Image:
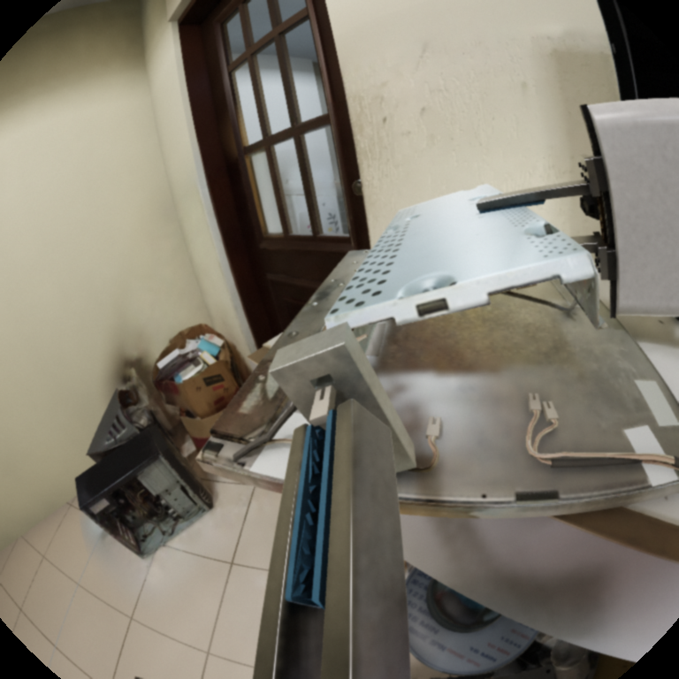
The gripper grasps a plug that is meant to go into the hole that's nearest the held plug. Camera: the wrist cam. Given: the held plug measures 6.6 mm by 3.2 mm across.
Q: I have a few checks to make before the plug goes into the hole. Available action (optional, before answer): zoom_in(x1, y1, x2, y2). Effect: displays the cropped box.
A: zoom_in(270, 340, 370, 440)
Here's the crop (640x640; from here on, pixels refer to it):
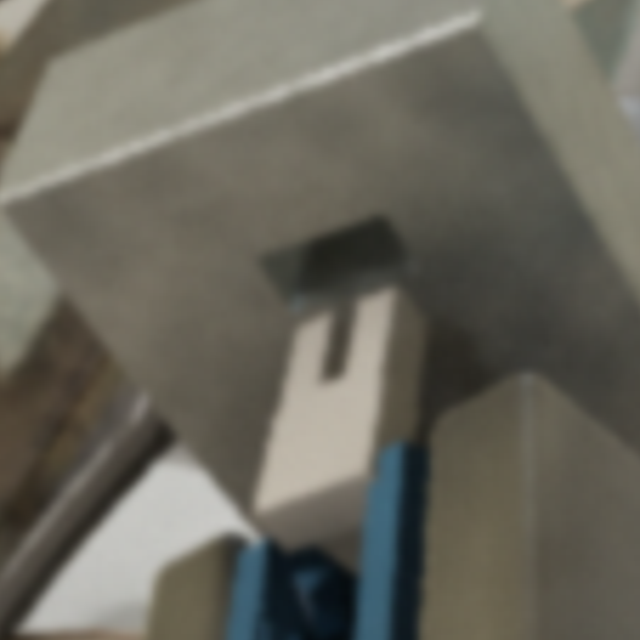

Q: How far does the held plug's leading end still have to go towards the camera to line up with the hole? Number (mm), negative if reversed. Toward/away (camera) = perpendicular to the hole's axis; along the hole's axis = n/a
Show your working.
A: Leading end at (362, 325), hole at (338, 265)
Gap along the axis ≈ 2.1 mm
Pushed straight in, it lands at (367, 298)
Its miss has a component of 27.5 px farther from the camera
Scale that way ≈ 14.6 px/mm
Offset = 27.5 / 14.6 = 1.9 mm
Answer: 1.9

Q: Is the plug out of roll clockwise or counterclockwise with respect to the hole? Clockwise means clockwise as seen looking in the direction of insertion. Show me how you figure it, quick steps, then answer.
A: Across its leading end, its midline runs from (313, 346) to (413, 303)
Matched to the hole, that would run from (309, 342) to (416, 308)
So it's rolled about 6° counterclockwise
Answer: counterclockwise

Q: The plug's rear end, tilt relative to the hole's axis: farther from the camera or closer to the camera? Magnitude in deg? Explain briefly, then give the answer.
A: Leading end at (362, 325)
10 mm back along its center line: (336, 465)
If it were straight, that would be at (339, 467)
The difference has a component of 1.2 px closer to the camera
At about 14.47 px/mm, that's 1.2 / 14.47 = 0.1 mm
Its rear end leans asin(0.1 / 10) = 1° that way, so its leading end points farther from the camera
Answer: 1° closer
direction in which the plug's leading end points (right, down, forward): [0.09, -0.53, 0.85]
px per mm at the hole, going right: 19.7
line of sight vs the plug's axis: 42°
